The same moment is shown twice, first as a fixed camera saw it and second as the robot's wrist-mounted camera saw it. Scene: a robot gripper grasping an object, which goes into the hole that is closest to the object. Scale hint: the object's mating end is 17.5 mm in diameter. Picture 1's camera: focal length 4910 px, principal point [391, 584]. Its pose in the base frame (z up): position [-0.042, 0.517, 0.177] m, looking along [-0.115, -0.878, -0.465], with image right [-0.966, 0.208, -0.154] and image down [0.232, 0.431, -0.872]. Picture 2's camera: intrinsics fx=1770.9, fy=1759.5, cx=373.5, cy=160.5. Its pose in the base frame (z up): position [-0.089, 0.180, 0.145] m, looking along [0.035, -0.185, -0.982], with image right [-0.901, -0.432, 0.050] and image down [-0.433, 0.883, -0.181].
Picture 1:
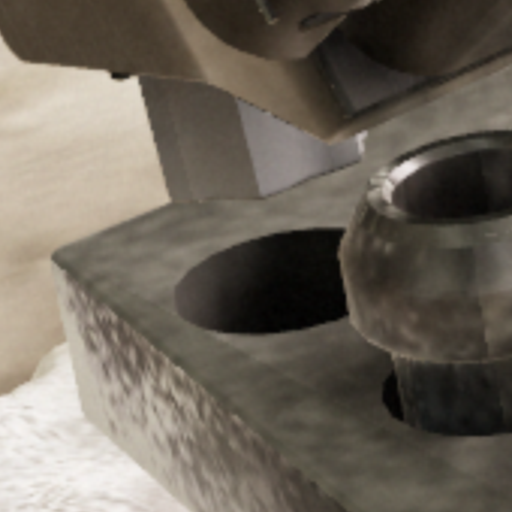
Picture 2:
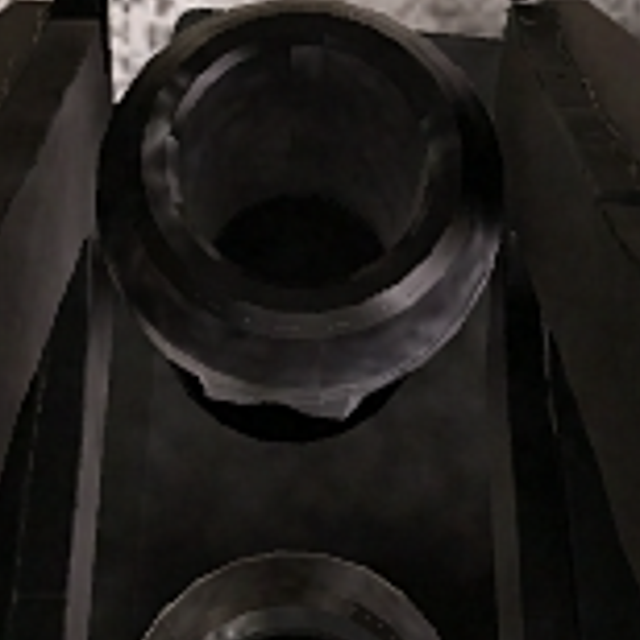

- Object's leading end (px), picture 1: [270, 167]
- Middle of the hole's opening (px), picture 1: [289, 281]
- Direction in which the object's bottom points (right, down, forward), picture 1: [0.23, 0.91, 0.35]
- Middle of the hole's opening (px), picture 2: [291, 311]
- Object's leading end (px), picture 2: [295, 296]
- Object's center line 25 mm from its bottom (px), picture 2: [302, 178]
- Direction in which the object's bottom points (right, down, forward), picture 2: [-0.05, 0.32, 0.95]
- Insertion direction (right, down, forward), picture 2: [-0.05, 0.18, 0.98]
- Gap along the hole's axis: 0.97 cm
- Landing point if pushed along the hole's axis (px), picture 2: [295, 311]
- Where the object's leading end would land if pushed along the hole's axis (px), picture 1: [291, 280]
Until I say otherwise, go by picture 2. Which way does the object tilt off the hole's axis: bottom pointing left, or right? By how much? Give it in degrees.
Left, 0.3°
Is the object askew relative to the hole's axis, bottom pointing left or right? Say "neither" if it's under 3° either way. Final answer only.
neither
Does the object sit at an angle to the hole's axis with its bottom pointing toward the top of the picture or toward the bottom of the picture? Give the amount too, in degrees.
Down, 8.1°
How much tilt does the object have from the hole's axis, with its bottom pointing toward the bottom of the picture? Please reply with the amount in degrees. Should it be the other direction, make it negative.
8.1
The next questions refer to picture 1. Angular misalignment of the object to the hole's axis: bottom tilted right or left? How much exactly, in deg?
Right, 4.1°
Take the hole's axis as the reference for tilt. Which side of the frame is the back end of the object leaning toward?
Left
